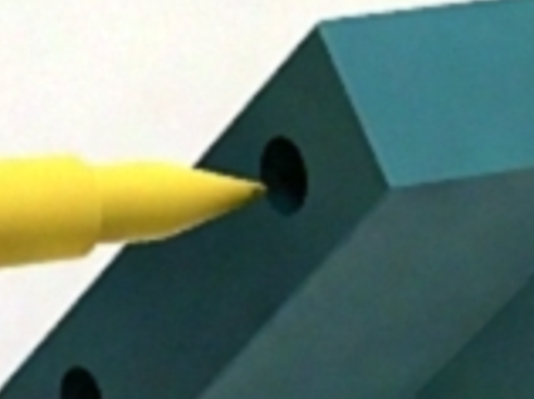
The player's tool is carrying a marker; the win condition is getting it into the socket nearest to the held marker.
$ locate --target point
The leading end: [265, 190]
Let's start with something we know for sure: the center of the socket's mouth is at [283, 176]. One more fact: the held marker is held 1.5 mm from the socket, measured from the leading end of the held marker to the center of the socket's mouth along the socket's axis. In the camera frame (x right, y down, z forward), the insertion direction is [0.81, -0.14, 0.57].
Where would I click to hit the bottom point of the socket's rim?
[289, 215]

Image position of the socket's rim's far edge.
[260, 179]

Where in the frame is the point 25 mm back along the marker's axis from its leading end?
[47, 209]

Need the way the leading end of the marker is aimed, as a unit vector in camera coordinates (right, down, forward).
[0.83, -0.09, 0.55]

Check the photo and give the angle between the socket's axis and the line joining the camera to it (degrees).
55°

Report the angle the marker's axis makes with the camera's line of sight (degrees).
56°

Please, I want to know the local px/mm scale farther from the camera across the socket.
5.9

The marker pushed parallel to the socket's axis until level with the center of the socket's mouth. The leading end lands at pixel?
[278, 188]

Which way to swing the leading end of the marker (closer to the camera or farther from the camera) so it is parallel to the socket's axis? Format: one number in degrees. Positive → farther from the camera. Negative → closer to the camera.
+1

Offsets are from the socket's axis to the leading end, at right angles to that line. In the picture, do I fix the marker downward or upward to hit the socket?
Fix it upward in the picture.

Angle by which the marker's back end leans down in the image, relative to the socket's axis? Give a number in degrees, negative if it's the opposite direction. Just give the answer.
-3

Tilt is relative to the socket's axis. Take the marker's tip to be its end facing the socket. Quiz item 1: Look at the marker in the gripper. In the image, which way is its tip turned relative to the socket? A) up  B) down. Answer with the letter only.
B

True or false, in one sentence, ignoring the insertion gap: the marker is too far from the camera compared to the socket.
True, it is too far from the camera.

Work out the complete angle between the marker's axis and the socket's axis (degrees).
3°
